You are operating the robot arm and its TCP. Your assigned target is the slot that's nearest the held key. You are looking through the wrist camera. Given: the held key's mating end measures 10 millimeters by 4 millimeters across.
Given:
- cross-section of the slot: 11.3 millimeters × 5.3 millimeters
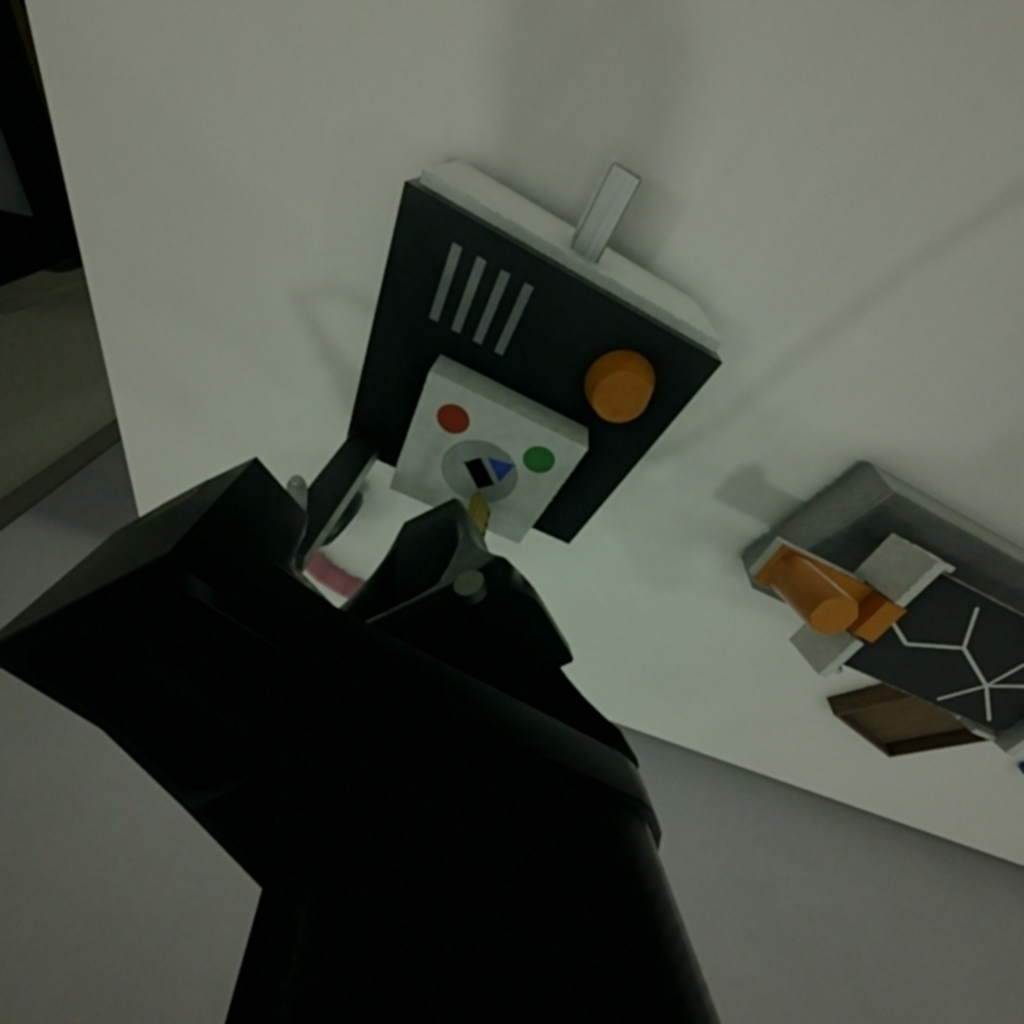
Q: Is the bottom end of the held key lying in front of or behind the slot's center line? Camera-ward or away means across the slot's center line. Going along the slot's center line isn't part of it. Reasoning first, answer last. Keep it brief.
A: Leading end at (482, 498), slot at (479, 473)
Gap along the axis ≈ 2.6 mm
Pushed straight in, it lands at (483, 494)
Its miss has a component of 19.1 px away from the viewer
Scale that way ≈ 1.97 px/mm
Offset = 19.1 / 1.97 = 9.7 mm
So: behind
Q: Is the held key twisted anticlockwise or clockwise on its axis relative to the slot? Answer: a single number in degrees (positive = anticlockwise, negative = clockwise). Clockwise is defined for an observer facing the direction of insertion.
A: 4
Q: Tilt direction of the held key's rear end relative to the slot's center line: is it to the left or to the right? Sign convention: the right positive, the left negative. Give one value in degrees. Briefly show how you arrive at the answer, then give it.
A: Leading end at (482, 498)
10 mm back along its center line: (478, 515)
If it were straight, that would be at (477, 515)
The difference has a component of 0.5 px to the right
At about 2.65 px/mm, that's 0.5 / 2.65 = 0.2 mm
Its rear end leans asin(0.2 / 10) = 1° that way, so its leading end points to the left
So: 1
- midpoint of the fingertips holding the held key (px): (458, 557)
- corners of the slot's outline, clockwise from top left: (465, 462), (480, 459), (492, 483), (478, 487)
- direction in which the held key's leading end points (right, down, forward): [0.11, -0.64, 0.76]
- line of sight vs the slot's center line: 38°
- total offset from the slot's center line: 10.5 mm
